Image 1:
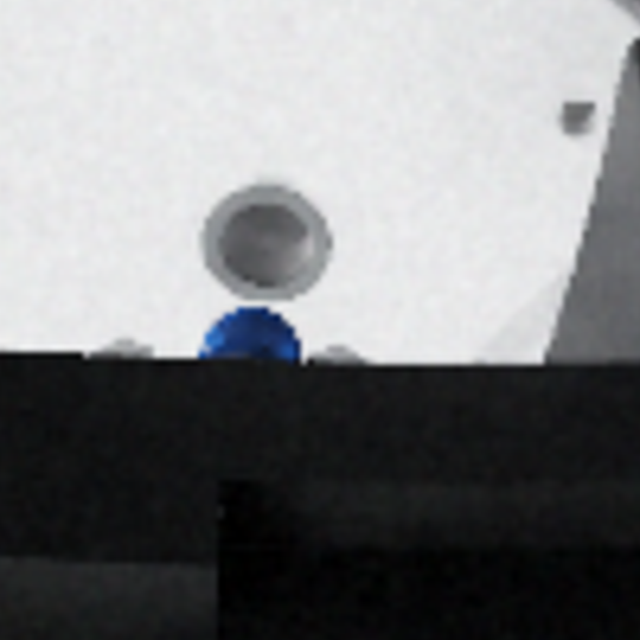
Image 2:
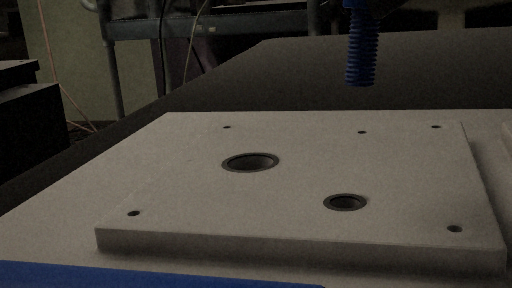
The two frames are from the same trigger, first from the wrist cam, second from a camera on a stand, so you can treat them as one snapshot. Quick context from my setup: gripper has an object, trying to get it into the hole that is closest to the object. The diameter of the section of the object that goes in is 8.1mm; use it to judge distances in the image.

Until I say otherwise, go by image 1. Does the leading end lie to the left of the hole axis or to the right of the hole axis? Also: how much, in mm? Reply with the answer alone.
0.4 mm right
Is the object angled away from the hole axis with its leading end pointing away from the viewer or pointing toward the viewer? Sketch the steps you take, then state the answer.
If it were straight, the object would be seen about 26° from end-on
It's seen about 18° from end-on
Its rear end leans 26 - 18 = 8° toward the viewer, so its leading end points away from the viewer
Final answer: away
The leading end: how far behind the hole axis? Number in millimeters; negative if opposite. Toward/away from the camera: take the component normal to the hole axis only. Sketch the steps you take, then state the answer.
Image 1: leading end at (252, 351), hole at (266, 244)
Image 2: leading end at (358, 85), hole at (344, 202)
Let g be the gap along the axis, d the offset away from image 1's camera, and s the offset to the right in image 1
s ≈ 0.4 mm
In image 1 it looks 8.8 mm out along the axis: 0.4 g + 0.92 d = 8.8
In image 2 it looks 31.7 mm out along the axis: 0.91 g - 0.18 d - 0.37 s = 31.7
Solving: g = 34.0 mm, d = -5.2 mm
Final answer: -5.2
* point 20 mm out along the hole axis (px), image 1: (251, 332)
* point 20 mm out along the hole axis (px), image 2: (342, 136)
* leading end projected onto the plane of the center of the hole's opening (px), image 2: (361, 199)
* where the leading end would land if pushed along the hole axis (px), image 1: (277, 197)
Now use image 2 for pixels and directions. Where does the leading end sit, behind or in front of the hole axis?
behind
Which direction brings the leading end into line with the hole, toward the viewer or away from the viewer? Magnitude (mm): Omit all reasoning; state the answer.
2.0 mm toward
